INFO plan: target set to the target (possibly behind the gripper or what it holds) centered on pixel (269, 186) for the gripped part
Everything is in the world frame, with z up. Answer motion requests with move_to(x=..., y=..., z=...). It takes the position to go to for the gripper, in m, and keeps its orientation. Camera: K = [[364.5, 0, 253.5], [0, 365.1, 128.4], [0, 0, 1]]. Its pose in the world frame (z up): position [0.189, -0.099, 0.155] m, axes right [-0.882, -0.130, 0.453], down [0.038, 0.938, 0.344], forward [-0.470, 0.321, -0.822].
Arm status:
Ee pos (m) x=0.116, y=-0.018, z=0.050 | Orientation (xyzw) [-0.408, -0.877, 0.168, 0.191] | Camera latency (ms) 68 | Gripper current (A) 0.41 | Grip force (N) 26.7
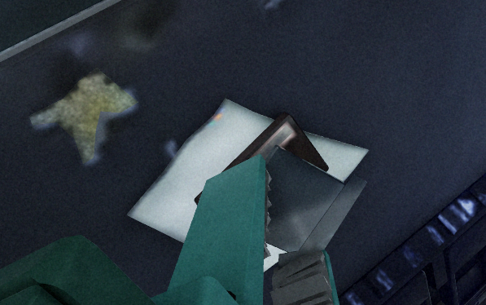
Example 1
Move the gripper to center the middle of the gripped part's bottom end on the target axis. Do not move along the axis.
move_to(x=0.116, y=-0.018, z=0.050)
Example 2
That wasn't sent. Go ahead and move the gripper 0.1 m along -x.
move_to(x=0.016, y=-0.018, z=0.050)
